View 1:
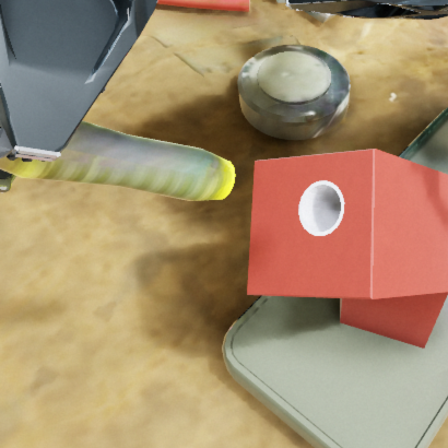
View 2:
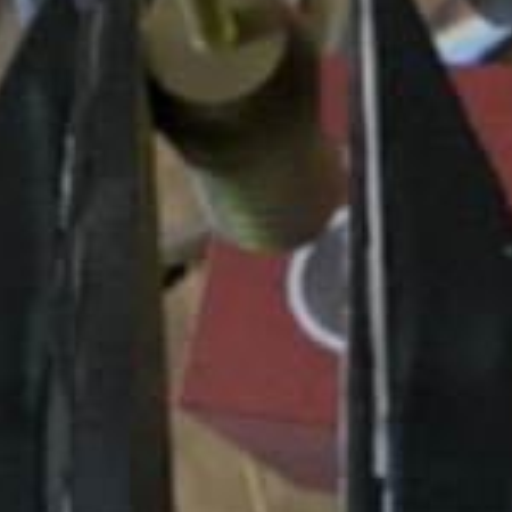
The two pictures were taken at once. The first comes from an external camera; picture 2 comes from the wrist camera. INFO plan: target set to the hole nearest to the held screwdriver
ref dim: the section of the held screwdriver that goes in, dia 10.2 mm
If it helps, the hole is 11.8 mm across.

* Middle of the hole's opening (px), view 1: (321, 208)
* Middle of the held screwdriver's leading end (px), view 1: (222, 179)
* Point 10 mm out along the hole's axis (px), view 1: (295, 204)
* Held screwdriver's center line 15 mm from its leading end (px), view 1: (151, 165)
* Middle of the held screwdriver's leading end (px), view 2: (279, 203)
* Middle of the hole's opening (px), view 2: (365, 278)
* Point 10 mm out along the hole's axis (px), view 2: (338, 246)
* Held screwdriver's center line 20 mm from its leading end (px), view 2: (251, 132)
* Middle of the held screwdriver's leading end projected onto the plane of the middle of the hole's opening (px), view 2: (374, 310)
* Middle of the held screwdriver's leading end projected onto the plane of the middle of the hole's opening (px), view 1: (316, 196)
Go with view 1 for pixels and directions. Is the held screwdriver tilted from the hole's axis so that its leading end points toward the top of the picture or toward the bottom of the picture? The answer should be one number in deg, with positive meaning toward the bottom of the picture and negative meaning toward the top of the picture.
1
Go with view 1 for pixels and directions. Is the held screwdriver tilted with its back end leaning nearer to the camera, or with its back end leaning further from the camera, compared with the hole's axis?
Further
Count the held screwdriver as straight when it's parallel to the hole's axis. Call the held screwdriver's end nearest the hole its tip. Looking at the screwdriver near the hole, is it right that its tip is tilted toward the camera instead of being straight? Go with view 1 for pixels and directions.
Yes
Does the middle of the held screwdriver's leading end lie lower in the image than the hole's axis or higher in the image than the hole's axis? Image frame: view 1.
Higher
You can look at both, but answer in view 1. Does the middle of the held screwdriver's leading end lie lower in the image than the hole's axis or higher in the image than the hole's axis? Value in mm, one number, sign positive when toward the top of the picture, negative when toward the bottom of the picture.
3
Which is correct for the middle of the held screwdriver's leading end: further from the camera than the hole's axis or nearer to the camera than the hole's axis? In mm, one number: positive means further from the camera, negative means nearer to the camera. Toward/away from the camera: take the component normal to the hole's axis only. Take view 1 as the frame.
2
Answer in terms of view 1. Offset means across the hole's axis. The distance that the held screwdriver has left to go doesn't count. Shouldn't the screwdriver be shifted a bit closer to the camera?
Yes
